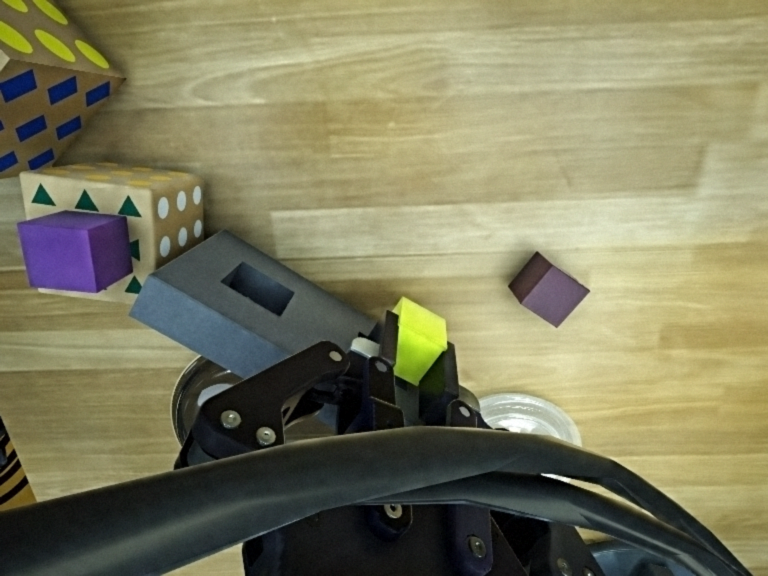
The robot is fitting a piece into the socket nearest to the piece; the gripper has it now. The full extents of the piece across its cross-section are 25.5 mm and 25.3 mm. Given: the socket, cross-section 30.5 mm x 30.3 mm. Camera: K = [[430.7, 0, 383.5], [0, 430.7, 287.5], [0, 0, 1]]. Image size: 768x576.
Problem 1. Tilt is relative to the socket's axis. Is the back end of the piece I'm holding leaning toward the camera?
Yes.
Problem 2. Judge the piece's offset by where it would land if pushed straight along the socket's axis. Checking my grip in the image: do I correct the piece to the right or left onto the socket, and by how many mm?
Left, 5.5 mm
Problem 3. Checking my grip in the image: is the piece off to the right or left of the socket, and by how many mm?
Right, 5.5 mm
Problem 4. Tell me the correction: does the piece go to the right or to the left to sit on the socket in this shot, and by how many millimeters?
To the left, 5.5 millimeters
